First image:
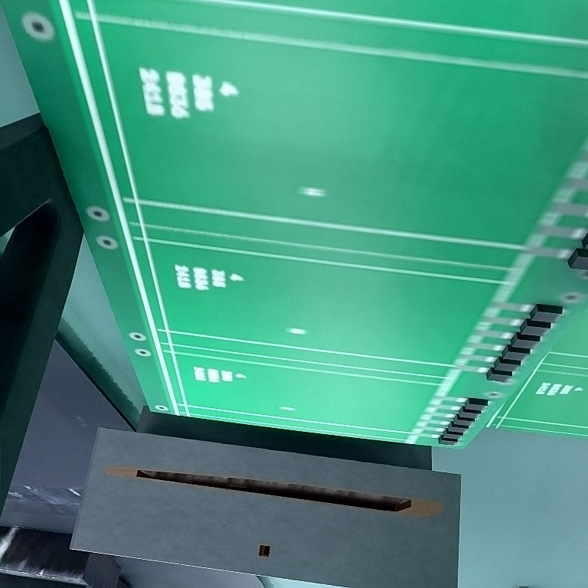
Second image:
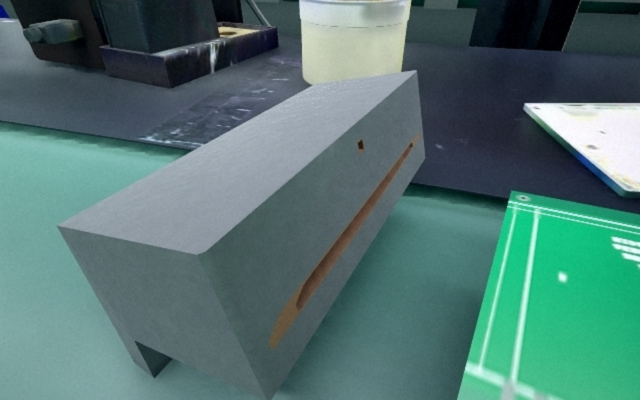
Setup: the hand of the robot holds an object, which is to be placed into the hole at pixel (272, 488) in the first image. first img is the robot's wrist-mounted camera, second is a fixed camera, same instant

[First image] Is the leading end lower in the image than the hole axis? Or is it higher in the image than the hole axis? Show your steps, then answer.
Leading end at (306, 428), hole at (272, 488)
Gap along the axis ≈ 31.3 mm
Pushed straight in, it lands at (304, 446)
Its miss has a component of 41.9 px toward the top of the picture
Scale that way ≈ 3.46 px/mm
Offset = 41.9 / 3.46 = 12.1 mm
Answer: Higher

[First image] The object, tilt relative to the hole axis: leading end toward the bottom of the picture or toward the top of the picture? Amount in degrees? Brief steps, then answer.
Leading end at (306, 428)
50 mm back along its center line: (324, 335)
If it were straight, that would be at (311, 381)
The difference has a component of 46.9 px toward the top of the picture
At about 5.18 px/mm, that's 46.9 / 5.18 = 9.1 mm
Its tail end leans asin(9.1 / 50) = 10° that way, so its leading end points toward the bottom of the picture
Answer: Down, 10 deg

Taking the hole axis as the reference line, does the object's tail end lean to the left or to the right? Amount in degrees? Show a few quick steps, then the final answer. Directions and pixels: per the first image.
Leading end at (306, 428)
50 mm back along its center line: (324, 335)
If it were straight, that would be at (311, 381)
The difference has a component of 14.4 px to the right
At about 5.36 px/mm, that's 14.4 / 5.36 = 2.7 mm
Its tail end leans asin(2.7 / 50) = 3° that way, so its leading end points to the left
Answer: Right, 3 deg
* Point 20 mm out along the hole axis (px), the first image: (270, 481)
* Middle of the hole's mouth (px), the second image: (371, 202)
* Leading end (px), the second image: (489, 275)
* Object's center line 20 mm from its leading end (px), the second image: (590, 306)
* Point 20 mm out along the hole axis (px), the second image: (444, 207)
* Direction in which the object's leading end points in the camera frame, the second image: [-0.86, -0.23, 0.45]
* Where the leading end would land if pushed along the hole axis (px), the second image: (368, 256)

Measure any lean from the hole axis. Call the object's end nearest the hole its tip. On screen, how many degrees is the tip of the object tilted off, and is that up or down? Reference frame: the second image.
10°, up

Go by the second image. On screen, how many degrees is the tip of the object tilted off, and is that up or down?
10°, up

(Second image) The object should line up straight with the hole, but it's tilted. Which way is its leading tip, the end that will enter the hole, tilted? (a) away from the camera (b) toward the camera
b
